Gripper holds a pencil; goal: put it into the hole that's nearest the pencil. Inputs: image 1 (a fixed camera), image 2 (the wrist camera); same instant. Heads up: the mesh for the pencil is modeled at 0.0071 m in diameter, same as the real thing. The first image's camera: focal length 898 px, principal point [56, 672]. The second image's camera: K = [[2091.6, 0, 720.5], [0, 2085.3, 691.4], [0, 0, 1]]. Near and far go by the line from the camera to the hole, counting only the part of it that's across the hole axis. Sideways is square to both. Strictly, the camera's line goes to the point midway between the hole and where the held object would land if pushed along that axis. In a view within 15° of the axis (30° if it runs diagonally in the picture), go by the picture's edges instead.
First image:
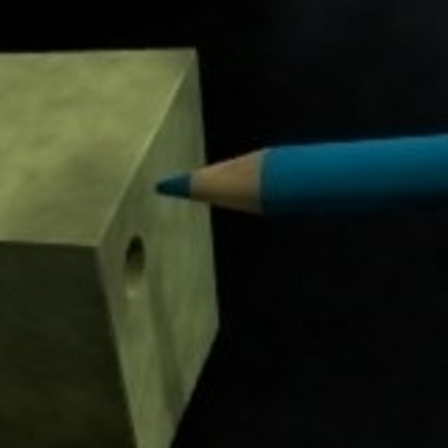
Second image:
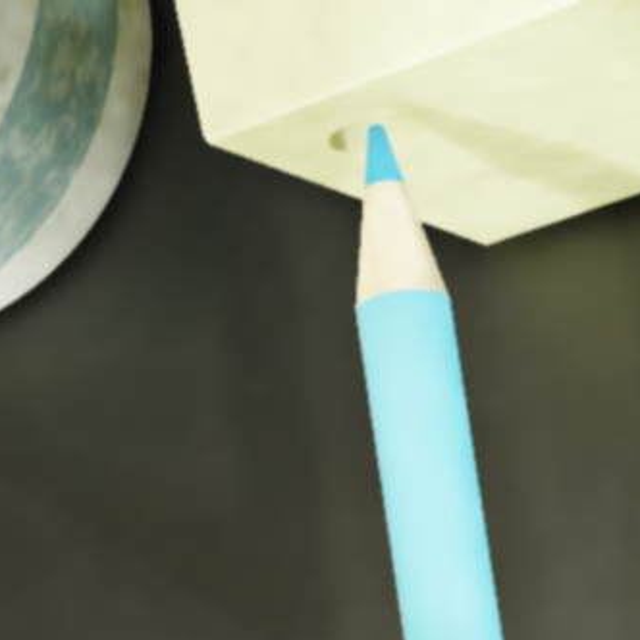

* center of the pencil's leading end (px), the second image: [375, 124]
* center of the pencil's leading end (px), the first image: [155, 188]
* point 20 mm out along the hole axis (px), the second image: [426, 373]
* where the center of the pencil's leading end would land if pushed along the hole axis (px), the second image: [368, 92]

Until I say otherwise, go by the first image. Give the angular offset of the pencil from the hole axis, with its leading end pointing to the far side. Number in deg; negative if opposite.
4.1

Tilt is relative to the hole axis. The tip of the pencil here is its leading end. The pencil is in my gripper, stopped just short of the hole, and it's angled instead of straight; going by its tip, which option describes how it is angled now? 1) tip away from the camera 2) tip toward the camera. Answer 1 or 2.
1
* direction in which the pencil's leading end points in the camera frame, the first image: [-0.88, -0.19, 0.44]
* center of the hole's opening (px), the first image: [134, 266]

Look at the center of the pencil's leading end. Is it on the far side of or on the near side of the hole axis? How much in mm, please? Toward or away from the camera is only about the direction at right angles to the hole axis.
near side, 1 mm

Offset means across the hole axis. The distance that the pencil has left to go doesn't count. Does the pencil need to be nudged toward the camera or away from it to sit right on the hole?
Away from it
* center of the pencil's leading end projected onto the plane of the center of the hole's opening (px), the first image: [136, 187]
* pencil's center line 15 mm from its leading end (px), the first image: [271, 182]
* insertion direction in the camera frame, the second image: [-0.22, -0.98, 0.05]

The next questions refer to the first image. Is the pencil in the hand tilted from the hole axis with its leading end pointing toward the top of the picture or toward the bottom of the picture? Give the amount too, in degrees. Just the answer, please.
down, 3.7°

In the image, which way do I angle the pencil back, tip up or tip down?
Tip up
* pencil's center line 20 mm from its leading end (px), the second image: [413, 374]
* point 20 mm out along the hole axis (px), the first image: [284, 276]
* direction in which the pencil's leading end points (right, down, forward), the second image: [-0.16, -0.98, 0.13]
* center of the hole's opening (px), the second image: [375, 134]
